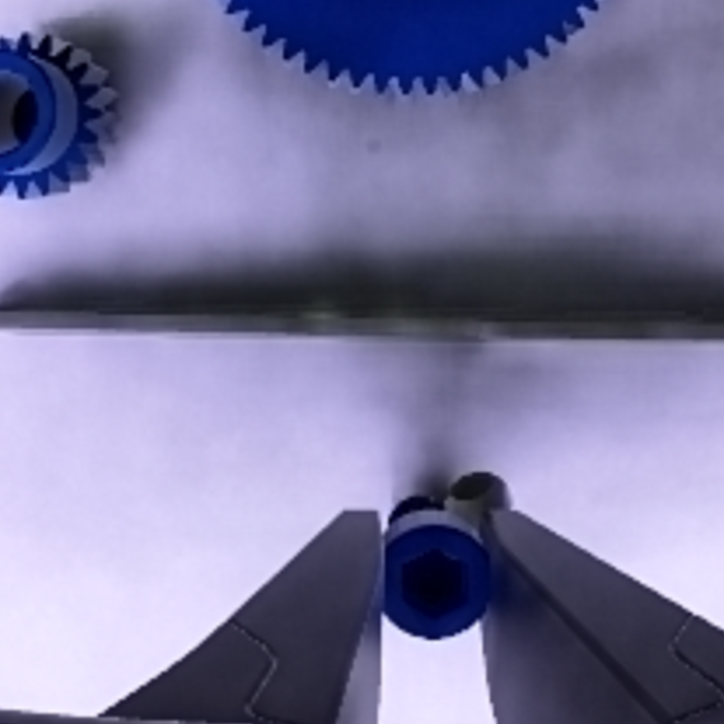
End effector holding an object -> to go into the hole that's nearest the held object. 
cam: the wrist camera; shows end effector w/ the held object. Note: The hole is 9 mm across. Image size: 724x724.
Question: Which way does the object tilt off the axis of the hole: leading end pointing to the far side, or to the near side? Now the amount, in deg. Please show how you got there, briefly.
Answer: Leading end at (418, 525)
20 mm back along its center line: (428, 563)
If it were straight, that would be at (432, 588)
The difference has a component of 24.3 px to the near side
At about 7.97 px/mm, that's 24.3 / 7.97 = 3.0 mm
Its back end leans asin(3.0 / 20) = 9° that way, so its leading end points to the far side
Answer: 9 deg to the far side

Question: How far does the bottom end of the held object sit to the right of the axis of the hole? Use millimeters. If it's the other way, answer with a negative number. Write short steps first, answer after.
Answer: Leading end at (418, 525), hole at (479, 503)
Gap along the axis ≈ 1.7 mm
Pushed straight in, it lands at (417, 520)
Its miss has a component of 64.2 px left
Scale that way ≈ 7.46 px/mm
Offset = 64.2 / 7.46 = 8.6 mm
Answer: -8.6

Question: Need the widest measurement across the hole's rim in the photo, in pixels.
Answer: 67

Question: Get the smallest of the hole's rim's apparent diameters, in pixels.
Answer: 61

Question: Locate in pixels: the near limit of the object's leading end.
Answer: (409, 495)

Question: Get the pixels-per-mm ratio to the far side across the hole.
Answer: 6.9

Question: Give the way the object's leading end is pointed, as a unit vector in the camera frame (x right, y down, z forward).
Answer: [-0.01, 0.00, 1.00]

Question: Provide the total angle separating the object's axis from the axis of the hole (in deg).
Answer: 9
